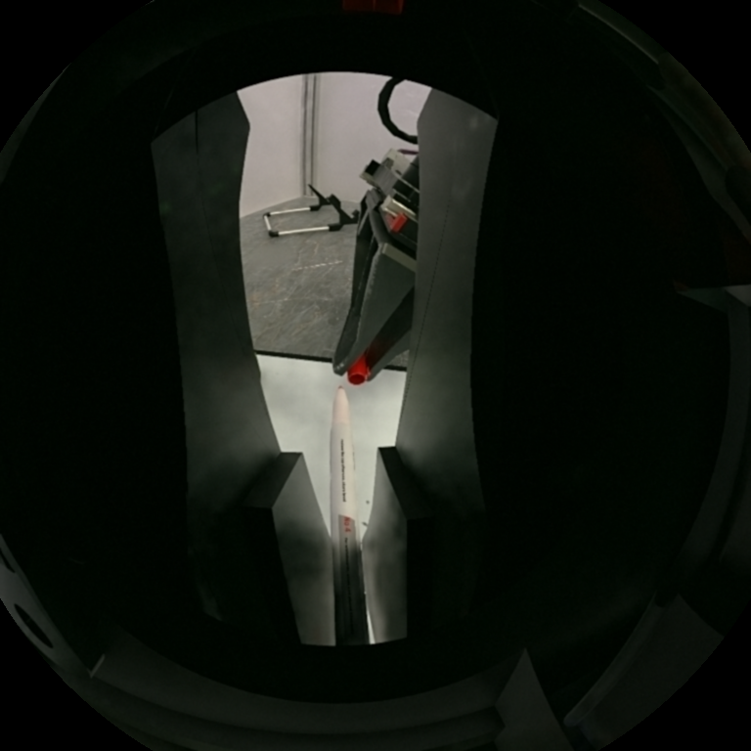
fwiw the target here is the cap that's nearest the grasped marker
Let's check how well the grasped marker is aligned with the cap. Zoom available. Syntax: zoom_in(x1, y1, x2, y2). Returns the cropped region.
zoom_in(300, 360, 400, 460)
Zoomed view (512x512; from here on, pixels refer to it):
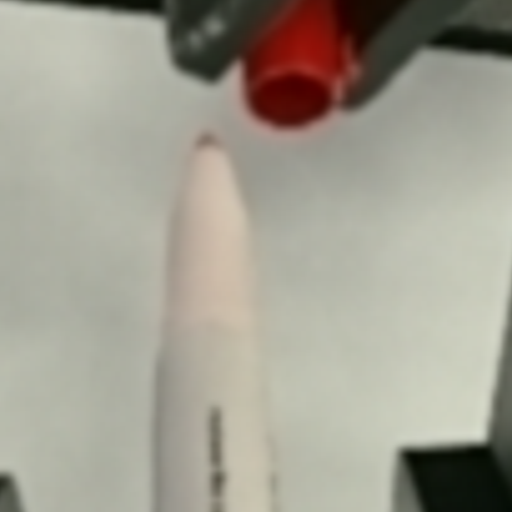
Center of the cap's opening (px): [291, 99]
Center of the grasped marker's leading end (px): [207, 137]
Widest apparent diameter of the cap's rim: 81 px
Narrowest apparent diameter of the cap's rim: 55 px
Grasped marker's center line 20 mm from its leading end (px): [209, 266]
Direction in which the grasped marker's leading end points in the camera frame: [-0.10, -0.58, 0.81]
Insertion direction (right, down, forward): [-0.09, -0.72, 0.68]
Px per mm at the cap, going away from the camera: 6.3
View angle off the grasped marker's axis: 37.5°
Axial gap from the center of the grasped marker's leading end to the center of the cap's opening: 7 mm
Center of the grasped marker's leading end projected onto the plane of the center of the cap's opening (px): [206, 85]
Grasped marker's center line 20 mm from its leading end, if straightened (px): [211, 293]
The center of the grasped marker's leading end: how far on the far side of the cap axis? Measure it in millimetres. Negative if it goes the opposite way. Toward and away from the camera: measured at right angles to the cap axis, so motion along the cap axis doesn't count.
-3
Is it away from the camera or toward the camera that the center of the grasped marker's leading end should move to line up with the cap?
Away
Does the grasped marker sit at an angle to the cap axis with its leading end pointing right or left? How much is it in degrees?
0.2° left
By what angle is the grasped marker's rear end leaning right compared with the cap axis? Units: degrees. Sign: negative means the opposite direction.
0.2
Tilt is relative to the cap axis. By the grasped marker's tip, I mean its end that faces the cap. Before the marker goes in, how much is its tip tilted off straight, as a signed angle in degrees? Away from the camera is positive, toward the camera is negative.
+11.1°
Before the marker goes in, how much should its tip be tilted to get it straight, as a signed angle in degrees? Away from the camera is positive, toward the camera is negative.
-11.1°
